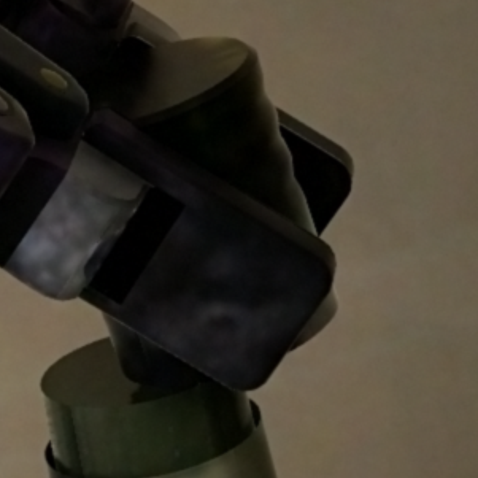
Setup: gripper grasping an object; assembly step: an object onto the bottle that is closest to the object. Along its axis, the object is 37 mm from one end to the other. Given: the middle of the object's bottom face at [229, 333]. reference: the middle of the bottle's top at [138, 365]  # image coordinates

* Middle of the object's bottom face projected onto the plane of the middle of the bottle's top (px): [236, 365]
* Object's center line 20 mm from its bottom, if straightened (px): [201, 195]
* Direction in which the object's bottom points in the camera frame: [0.31, 0.89, 0.33]
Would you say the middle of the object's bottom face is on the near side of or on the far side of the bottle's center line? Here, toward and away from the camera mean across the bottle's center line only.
Near side
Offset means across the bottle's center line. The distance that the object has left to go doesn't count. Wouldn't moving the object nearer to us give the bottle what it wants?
No
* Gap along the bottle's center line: 5 mm
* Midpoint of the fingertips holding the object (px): [309, 278]
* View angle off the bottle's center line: 69°
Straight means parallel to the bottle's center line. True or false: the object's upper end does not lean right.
true
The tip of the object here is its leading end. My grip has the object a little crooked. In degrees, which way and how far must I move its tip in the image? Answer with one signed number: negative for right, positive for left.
7°
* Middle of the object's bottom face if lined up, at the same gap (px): [131, 333]
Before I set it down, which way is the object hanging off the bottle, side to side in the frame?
Right
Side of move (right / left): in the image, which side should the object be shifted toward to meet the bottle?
Left
